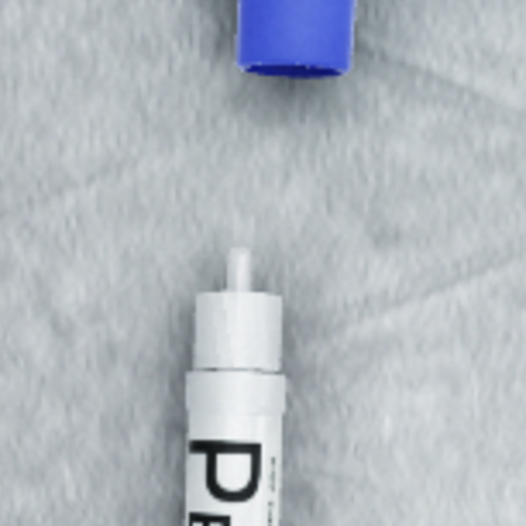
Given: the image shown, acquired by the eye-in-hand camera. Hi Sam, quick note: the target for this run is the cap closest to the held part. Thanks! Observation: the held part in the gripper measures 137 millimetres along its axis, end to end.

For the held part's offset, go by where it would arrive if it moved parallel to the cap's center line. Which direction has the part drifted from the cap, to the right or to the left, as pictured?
It has drifted to the left.
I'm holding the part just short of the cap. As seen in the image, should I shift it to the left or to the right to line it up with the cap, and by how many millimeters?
To the right, 7 mm
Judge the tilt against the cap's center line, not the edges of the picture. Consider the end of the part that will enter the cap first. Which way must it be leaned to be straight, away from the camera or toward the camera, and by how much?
Toward the camera, 9°
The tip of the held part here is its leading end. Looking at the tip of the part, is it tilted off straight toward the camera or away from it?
Away
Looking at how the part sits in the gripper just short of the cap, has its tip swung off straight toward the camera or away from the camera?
Its tip has swung 9° away from the camera.
